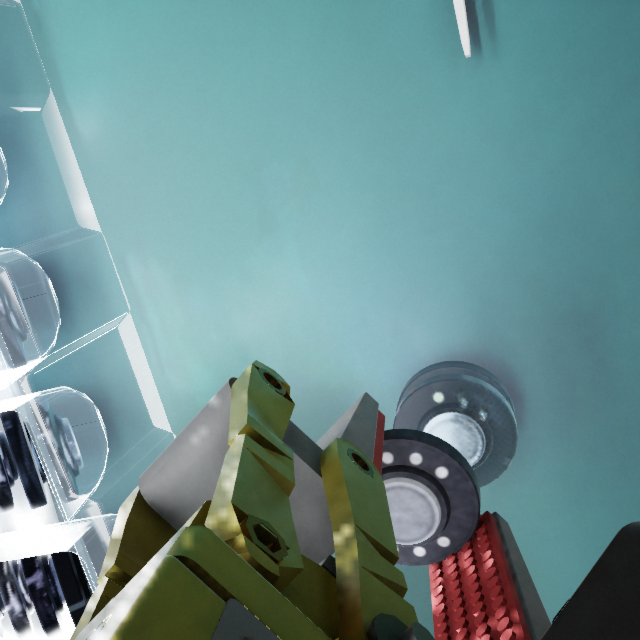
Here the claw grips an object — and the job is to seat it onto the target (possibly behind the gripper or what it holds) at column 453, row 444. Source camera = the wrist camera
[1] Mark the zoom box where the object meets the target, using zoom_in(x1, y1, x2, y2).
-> zoom_in(280, 370, 500, 590)
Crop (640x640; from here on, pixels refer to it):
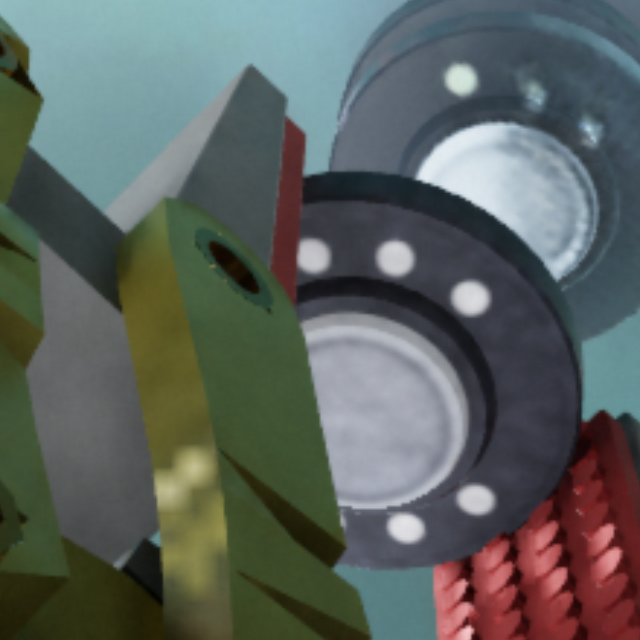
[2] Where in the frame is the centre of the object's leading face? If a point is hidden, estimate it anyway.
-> (370, 357)
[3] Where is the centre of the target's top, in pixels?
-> (503, 215)
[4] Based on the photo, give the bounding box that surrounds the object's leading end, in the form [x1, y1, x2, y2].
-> [166, 168, 584, 536]
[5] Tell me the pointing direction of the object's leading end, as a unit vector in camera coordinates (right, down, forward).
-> [0.23, -0.31, 0.92]
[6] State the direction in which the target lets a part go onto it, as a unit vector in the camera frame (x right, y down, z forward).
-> [0.22, -0.28, 0.93]
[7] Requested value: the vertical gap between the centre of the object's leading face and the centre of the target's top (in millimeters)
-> 30
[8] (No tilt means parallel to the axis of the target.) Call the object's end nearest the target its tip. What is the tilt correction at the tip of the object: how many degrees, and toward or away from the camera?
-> 2° away from the camera
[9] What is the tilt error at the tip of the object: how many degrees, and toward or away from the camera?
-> 2° toward the camera
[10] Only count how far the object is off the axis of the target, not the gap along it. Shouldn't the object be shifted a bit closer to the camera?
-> Yes
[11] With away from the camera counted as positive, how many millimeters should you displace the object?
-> -1 mm
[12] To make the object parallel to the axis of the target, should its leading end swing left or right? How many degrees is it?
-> 1 deg left
